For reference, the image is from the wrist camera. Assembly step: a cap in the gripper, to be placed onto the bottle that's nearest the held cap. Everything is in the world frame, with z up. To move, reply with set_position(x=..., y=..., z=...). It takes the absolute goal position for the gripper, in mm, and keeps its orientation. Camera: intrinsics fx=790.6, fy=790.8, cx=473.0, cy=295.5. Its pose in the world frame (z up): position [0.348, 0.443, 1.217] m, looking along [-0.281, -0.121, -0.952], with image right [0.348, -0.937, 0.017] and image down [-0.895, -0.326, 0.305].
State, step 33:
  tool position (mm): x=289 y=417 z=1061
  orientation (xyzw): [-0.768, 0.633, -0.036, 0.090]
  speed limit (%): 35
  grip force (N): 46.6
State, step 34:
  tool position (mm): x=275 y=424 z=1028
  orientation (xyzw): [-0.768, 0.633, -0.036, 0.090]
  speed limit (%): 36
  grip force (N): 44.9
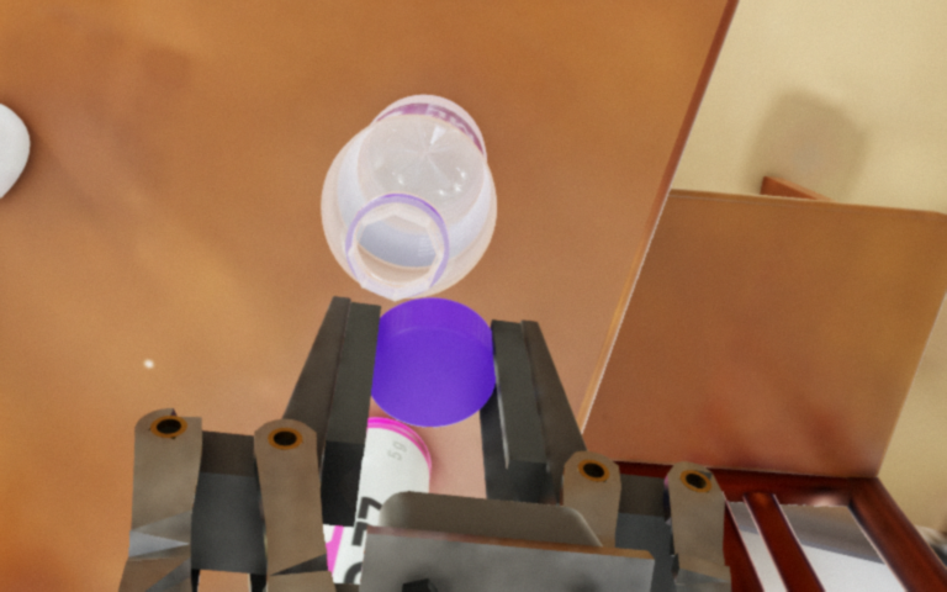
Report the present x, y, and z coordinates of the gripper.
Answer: x=275 y=424 z=1028
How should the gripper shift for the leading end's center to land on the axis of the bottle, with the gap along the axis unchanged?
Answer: set_position(x=286, y=440, z=1028)
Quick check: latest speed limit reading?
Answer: 36%
